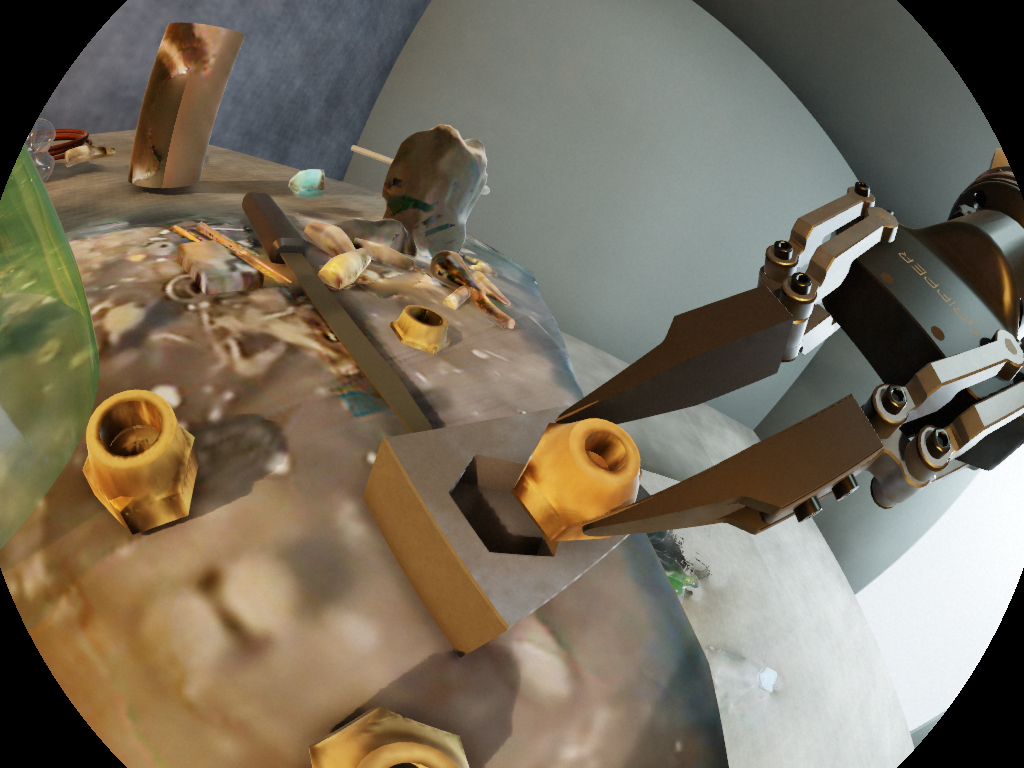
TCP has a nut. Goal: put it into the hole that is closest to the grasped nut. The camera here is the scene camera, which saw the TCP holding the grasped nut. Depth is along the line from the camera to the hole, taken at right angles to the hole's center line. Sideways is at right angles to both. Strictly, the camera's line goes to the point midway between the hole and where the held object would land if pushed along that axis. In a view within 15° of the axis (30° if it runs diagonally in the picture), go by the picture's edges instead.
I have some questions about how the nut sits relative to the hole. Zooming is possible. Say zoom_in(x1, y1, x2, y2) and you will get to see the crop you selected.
zoom_in(370, 330, 720, 680)
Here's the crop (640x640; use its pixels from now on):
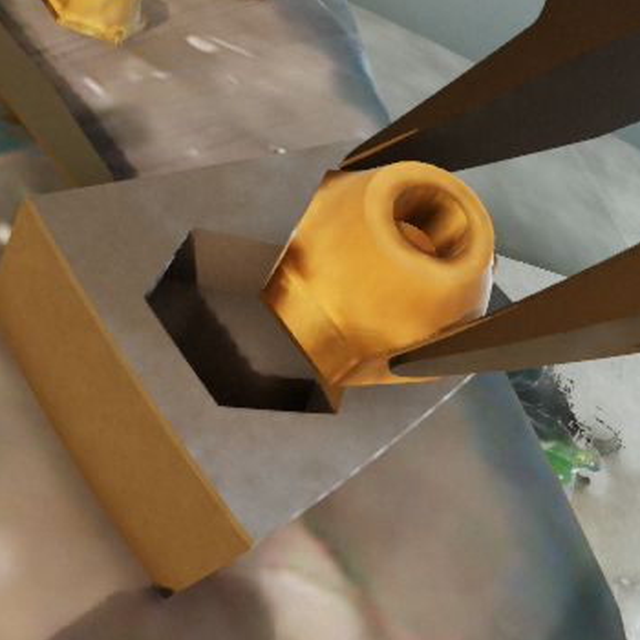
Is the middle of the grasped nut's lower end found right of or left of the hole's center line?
right
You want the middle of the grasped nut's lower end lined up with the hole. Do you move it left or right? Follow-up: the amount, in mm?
left, 8.0 mm
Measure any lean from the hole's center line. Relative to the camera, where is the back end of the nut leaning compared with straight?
Toward the camera
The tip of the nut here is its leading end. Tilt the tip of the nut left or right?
Left
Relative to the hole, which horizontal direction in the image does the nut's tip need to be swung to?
Left
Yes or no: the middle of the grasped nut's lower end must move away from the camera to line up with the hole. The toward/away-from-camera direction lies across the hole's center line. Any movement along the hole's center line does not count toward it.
no
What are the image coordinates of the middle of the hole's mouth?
(261, 317)
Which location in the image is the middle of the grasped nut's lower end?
(365, 296)
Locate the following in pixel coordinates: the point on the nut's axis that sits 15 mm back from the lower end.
(418, 236)
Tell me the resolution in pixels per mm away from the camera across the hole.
5.8
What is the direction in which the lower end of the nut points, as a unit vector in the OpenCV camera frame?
[-0.26, 0.66, 0.71]
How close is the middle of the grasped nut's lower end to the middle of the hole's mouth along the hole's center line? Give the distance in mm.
4.2 mm
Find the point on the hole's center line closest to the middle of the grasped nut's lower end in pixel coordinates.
(277, 296)
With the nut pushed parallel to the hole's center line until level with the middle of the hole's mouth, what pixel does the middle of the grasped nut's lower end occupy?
(348, 316)
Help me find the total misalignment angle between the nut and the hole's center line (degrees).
18°
